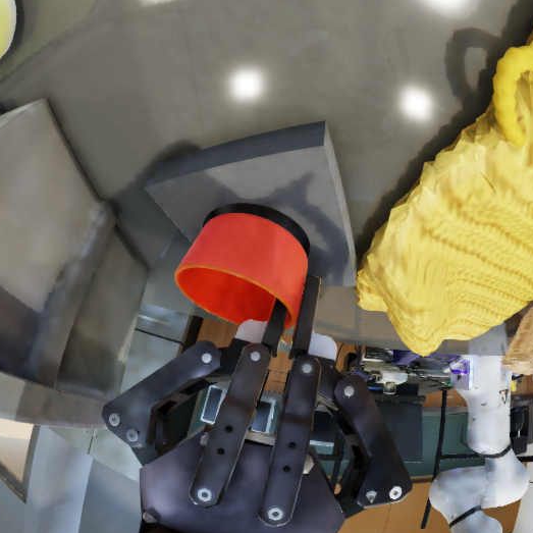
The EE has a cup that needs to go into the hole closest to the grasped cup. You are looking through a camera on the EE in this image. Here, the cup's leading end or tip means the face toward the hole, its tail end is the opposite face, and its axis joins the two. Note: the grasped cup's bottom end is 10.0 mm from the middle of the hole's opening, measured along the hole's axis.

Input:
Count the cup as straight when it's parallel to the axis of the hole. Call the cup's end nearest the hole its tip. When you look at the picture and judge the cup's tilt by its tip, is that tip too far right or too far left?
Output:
The tip is too far right.
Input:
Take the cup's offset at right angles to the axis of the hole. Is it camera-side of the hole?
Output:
Yes.
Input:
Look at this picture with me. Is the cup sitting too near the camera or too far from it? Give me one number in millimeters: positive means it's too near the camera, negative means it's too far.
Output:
+7.6 mm
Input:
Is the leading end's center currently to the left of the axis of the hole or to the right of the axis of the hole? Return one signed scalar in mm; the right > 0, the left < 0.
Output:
1.2
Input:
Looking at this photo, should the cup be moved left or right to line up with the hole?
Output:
It should be moved left.
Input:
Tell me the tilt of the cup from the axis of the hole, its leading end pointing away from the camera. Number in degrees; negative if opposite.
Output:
0
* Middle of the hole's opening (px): (254, 242)
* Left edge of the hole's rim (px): (201, 227)
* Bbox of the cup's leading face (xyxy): [205, 211, 307, 280]
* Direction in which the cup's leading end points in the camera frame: [0.31, -0.79, 0.52]
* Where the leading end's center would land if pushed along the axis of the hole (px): (258, 235)
